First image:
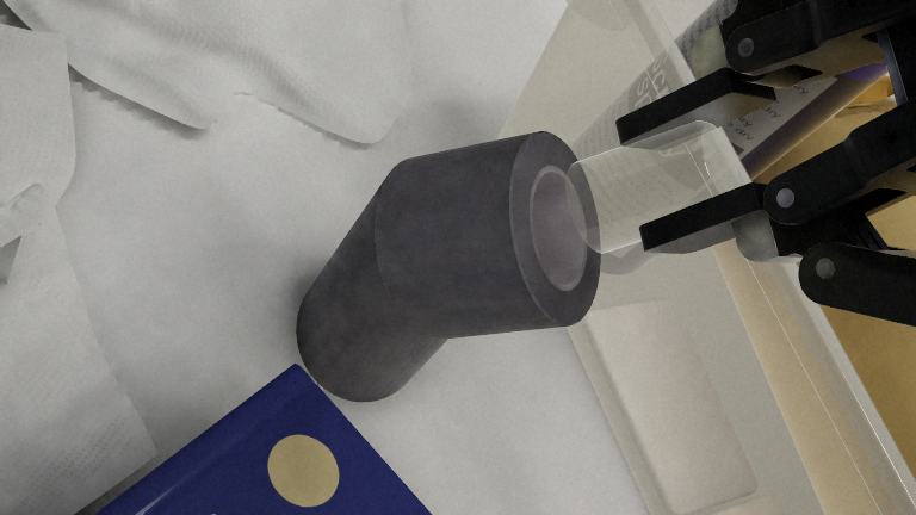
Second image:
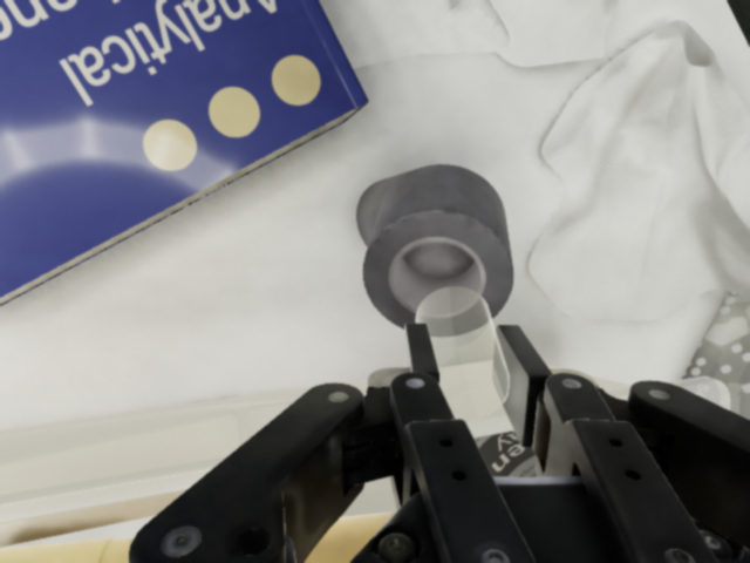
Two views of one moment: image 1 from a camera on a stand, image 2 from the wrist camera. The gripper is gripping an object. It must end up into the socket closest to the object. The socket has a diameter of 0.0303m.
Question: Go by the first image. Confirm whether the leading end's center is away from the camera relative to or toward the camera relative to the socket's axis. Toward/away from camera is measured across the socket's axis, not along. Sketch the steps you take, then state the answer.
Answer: The first image: leading end at (590, 207), socket at (559, 227)
The second image: leading end at (452, 318), socket at (436, 279)
Let g be the gap along the axis, d the offset away from the first image's camera, and s the offset downward in the first image
s ≈ -4.2 mm
In the first image it looks 9.4 mm out along the axis: 0.9 g + 0.43 d = 9.4
In the second image it looks 13.2 mm out along the axis: 0.54 g + 0.83 d + 0.15 s = 13.2
Solving: g = 3.6 mm, d = 14.3 mm
Answer: Away

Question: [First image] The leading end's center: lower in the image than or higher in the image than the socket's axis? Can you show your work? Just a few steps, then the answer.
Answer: Leading end at (590, 207), socket at (559, 227)
Gap along the axis ≈ 3.4 mm
Pushed straight in, it lands at (579, 209)
Its miss has a component of 15.3 px up in the image
Scale that way ≈ 3.68 px/mm
Offset = 15.3 / 3.68 = 4.2 mm
Answer: Higher

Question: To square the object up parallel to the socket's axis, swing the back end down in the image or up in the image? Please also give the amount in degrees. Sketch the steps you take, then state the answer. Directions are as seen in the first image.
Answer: Leading end at (590, 207)
30 mm back along its center line: (689, 174)
If it were straight, that would be at (694, 190)
The difference has a component of 17.1 px up in the image
At about 3.82 px/mm, that's 17.1 / 3.82 = 4.5 mm
Its back end leans asin(4.5 / 30) = 9° that way, so its leading end points down in the image
Answer: Down, 9°

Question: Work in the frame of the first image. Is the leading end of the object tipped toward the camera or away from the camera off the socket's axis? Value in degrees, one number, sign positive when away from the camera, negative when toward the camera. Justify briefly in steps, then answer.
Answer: Leading end at (590, 207)
30 mm back along its center line: (689, 174)
If it were straight, that would be at (694, 190)
The difference has a component of 1.1 px toward the camera
At about 1.27 px/mm, that's 1.1 / 1.27 = 0.9 mm
Its back end leans asin(0.9 / 30) = 2° that way, so its leading end points away from the camera
Answer: 2
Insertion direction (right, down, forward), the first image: [-0.85, 0.12, 0.51]
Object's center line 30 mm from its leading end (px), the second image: (464, 373)
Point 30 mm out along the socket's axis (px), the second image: (432, 333)
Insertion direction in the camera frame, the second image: [0.14, -0.54, 0.83]
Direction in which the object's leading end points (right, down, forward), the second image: [0.00, -0.50, 0.86]
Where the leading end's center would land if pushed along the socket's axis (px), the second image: (452, 312)
